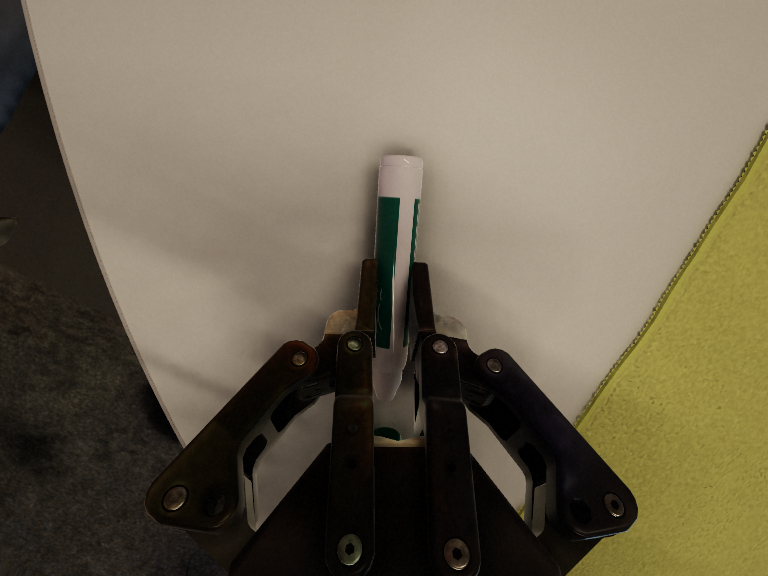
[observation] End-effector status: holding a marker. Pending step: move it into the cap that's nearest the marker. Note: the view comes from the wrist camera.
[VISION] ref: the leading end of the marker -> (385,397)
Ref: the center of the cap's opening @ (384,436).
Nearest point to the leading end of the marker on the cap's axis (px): (384,395)
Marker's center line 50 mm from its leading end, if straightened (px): (385,295)
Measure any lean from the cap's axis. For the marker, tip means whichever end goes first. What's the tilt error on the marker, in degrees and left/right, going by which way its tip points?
3° left
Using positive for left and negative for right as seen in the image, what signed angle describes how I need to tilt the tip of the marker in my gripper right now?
-3°
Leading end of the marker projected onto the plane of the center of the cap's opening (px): (384,438)
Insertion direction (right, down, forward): [0.00, 0.97, 0.22]
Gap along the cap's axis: 22.5 mm
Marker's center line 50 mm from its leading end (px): (392,296)
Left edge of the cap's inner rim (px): (369,436)
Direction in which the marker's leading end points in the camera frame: [-0.06, 0.97, 0.24]
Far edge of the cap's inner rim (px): (384,427)
